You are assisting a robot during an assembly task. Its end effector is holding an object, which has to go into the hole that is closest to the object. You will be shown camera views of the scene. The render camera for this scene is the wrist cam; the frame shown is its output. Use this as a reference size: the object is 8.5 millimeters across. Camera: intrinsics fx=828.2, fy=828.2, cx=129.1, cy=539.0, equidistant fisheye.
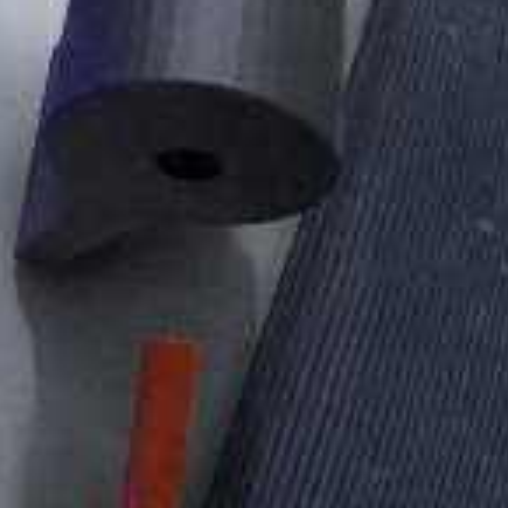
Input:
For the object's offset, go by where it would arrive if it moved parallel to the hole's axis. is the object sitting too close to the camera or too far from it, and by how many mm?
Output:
too close to the camera, 2.5 mm
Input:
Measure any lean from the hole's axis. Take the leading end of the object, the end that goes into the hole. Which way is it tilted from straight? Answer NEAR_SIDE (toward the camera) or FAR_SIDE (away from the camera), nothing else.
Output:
NEAR_SIDE
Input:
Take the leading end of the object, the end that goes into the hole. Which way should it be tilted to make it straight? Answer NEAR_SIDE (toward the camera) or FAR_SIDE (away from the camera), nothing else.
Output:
FAR_SIDE
